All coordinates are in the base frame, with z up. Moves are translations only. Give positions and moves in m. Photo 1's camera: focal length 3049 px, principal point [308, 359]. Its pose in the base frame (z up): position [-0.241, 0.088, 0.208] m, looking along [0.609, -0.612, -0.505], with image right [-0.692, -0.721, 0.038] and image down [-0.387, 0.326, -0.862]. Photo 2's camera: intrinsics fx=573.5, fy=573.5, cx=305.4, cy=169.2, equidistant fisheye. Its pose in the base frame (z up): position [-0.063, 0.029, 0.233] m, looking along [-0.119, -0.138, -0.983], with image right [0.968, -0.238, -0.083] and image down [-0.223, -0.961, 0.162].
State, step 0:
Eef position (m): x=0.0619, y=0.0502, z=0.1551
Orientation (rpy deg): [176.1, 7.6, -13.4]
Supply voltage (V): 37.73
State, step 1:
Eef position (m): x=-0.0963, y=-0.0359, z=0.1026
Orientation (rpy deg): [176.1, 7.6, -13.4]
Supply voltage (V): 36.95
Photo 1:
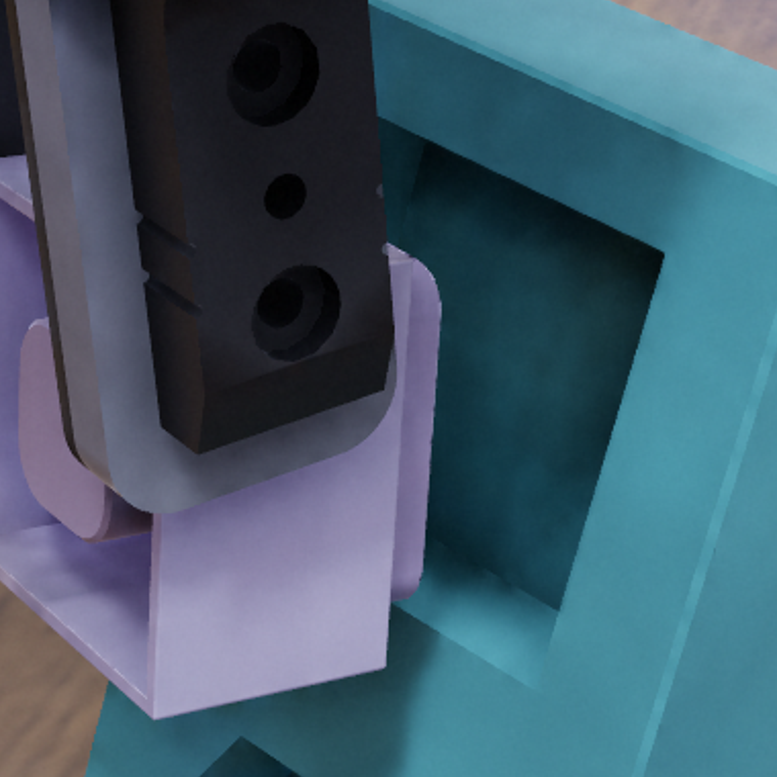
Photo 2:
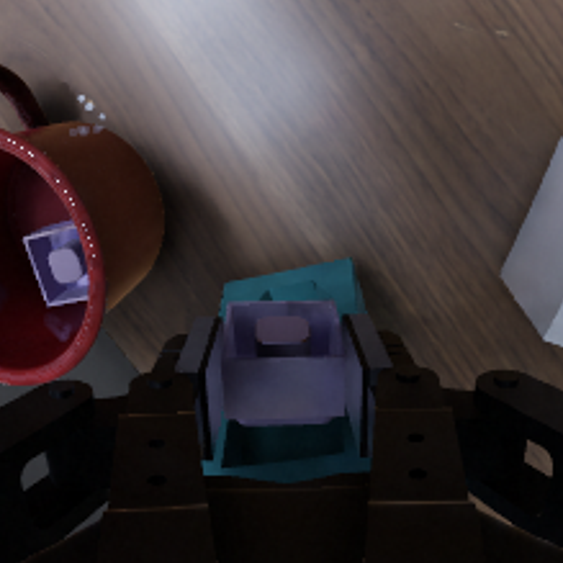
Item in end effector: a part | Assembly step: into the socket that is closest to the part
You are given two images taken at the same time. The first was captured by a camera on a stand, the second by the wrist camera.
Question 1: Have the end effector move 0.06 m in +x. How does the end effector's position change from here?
x=0.0600, y=0.0000, z=0.0000

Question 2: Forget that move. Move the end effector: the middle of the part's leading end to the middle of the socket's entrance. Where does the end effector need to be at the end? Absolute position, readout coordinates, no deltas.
x=-0.0987, y=-0.0431, z=0.1010
